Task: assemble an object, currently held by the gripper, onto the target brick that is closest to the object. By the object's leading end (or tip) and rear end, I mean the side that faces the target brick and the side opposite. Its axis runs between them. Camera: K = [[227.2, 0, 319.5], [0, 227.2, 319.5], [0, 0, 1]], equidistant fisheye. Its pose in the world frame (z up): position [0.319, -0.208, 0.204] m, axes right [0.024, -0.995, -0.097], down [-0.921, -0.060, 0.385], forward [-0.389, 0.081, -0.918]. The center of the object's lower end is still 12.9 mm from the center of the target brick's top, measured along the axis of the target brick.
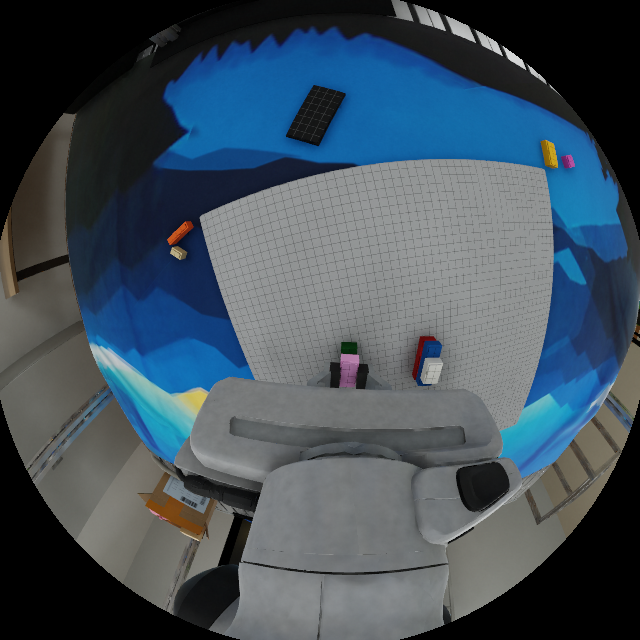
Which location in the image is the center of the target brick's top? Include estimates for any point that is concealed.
[348, 361]
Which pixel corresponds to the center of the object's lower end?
[348, 367]
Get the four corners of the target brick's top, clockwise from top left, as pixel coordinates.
[342, 348], [356, 348], [354, 374], [340, 373]
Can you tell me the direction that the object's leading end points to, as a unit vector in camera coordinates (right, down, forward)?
[0.10, -0.51, 0.85]
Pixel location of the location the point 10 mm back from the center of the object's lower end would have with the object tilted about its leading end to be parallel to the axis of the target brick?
[348, 373]
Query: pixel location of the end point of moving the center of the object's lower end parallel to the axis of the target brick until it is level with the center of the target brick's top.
[348, 359]
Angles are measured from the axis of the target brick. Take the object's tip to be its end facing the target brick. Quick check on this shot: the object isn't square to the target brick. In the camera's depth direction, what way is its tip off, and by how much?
Toward the camera, 8°
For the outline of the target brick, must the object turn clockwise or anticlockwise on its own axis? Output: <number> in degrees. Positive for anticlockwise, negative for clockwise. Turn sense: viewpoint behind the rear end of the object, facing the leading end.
3
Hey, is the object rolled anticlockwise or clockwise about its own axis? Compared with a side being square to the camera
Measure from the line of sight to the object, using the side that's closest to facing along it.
Clockwise
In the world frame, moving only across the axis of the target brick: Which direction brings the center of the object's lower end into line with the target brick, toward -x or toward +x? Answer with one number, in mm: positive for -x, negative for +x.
2.2
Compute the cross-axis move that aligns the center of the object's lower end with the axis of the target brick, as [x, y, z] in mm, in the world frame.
[-2.2, -0.6, 0.0]
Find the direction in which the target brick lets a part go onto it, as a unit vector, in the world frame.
[0.00, 0.00, -1.00]
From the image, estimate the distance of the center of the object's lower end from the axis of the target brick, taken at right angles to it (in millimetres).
2.3 mm
